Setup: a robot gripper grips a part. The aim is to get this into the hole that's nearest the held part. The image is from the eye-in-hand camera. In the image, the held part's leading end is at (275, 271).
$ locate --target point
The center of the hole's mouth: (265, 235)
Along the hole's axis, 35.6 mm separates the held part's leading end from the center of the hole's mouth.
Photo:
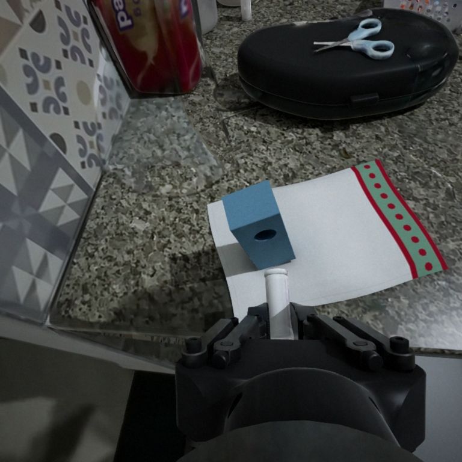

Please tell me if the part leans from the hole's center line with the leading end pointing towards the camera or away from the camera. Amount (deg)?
Towards, 2.6 degrees
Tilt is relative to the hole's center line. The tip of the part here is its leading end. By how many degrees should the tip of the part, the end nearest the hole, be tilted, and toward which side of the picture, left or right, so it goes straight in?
12.5° to the left
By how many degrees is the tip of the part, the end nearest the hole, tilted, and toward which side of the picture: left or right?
12.5° to the right
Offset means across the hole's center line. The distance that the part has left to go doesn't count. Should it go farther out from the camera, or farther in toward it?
Farther out from the camera, 6.5 mm.
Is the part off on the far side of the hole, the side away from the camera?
No
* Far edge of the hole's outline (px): (266, 240)
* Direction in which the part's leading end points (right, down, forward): [-0.01, -0.91, 0.42]
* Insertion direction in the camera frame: [-0.21, -0.85, 0.49]
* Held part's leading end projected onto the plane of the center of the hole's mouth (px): (263, 232)
